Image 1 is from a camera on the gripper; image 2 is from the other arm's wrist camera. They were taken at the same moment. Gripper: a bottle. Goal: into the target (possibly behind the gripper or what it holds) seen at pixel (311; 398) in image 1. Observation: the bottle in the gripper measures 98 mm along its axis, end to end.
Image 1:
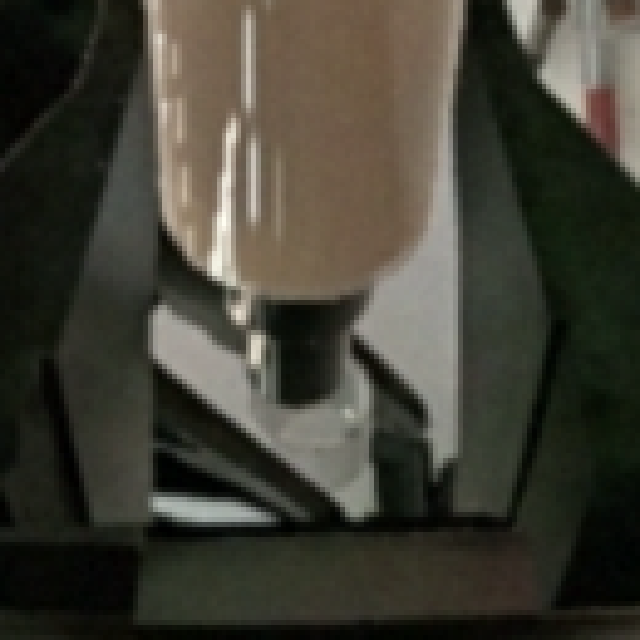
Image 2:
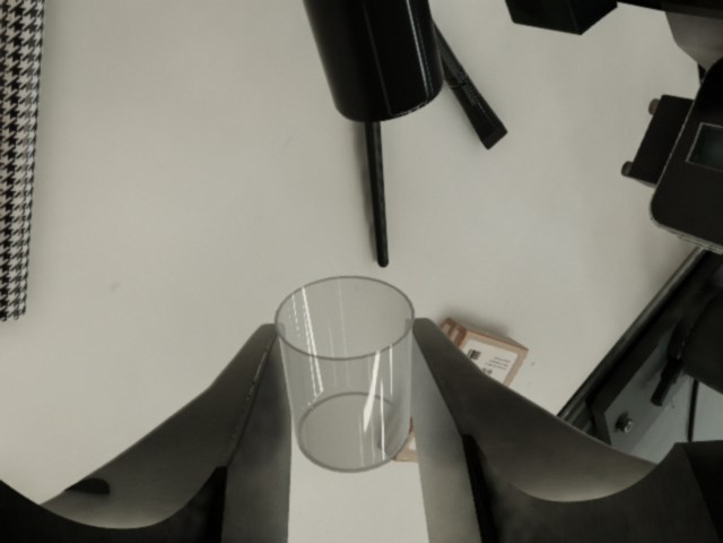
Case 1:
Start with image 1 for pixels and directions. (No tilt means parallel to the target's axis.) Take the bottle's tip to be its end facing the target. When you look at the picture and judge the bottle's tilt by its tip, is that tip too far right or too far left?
The tip is too far left.
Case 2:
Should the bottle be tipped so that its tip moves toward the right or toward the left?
Its tip should move toward the right.
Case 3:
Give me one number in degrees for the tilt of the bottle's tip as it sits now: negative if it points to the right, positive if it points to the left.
+6°
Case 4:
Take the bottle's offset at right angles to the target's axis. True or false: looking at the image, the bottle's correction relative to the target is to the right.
True
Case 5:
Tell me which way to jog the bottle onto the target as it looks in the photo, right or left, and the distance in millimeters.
Right, 2.0 millimeters
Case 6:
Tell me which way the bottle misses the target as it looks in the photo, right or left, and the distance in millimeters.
Left, 2.0 millimeters
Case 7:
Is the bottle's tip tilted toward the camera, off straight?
Yes.
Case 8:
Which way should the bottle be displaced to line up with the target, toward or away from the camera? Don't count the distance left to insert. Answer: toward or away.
away
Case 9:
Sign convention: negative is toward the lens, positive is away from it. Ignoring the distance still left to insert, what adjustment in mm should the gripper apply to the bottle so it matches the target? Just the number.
10.1
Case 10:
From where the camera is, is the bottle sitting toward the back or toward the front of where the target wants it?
front
